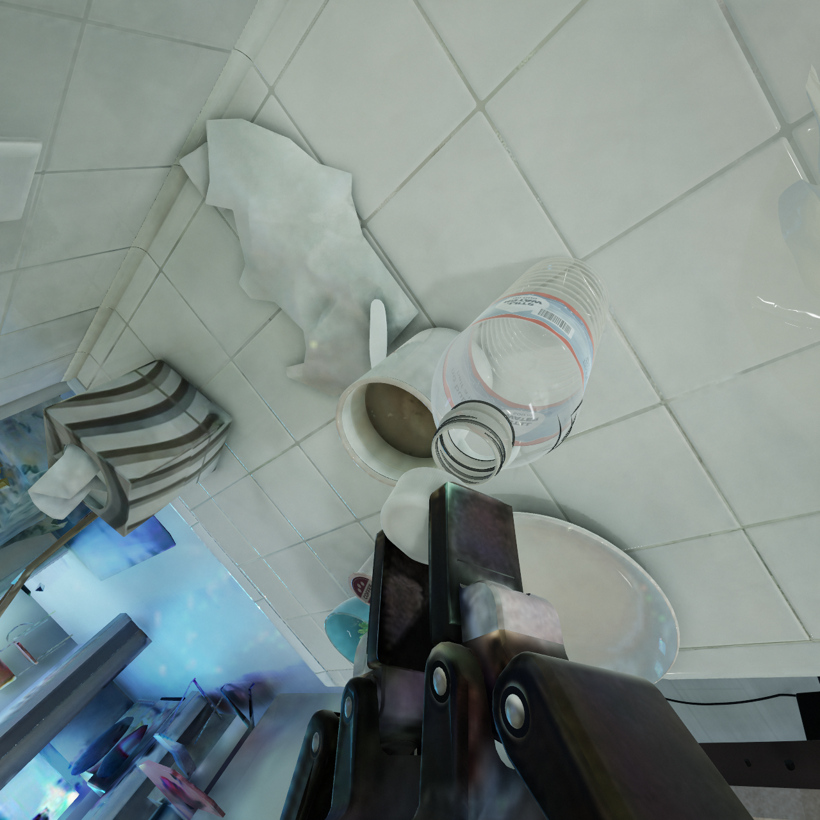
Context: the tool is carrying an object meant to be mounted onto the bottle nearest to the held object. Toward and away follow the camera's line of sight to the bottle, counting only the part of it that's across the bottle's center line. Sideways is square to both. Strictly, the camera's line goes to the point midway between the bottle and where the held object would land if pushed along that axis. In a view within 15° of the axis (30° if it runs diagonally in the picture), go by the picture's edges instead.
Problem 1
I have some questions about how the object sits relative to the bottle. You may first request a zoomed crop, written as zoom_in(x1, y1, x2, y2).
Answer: zoom_in(330, 360, 530, 560)
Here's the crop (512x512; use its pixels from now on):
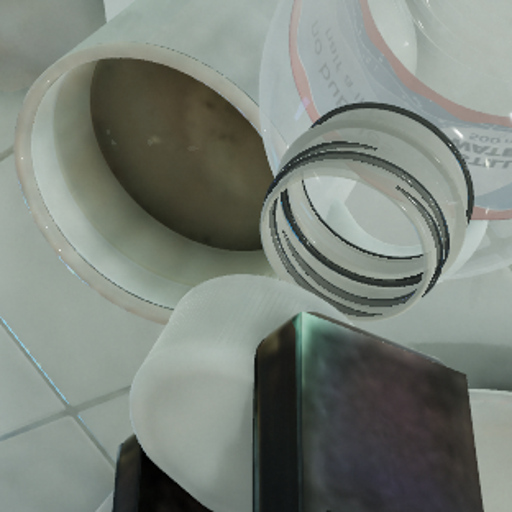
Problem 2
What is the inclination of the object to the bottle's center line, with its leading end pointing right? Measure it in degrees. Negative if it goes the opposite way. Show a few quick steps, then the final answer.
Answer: Leading end at (274, 364)
10 mm back along its center line: (242, 426)
If it were straight, that would be at (238, 422)
The difference has a component of 5.3 px right
At about 9.49 px/mm, that's 5.3 / 9.49 = 0.6 mm
Its rear end leans asin(0.6 / 10) = 3° that way, so its leading end points left
Answer: -3
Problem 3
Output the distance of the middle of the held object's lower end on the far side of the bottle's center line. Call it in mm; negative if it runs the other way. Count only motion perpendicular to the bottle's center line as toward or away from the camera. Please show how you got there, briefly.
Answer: Leading end at (274, 364), bottle at (342, 249)
Gap along the axis ≈ 26.1 mm
Pushed straight on, it lands at (350, 241)
Its miss has a component of 11.1 px closer to the camera
Scale that way ≈ 5.89 px/mm
Offset = 11.1 / 5.89 = 1.9 mm
Answer: -1.9
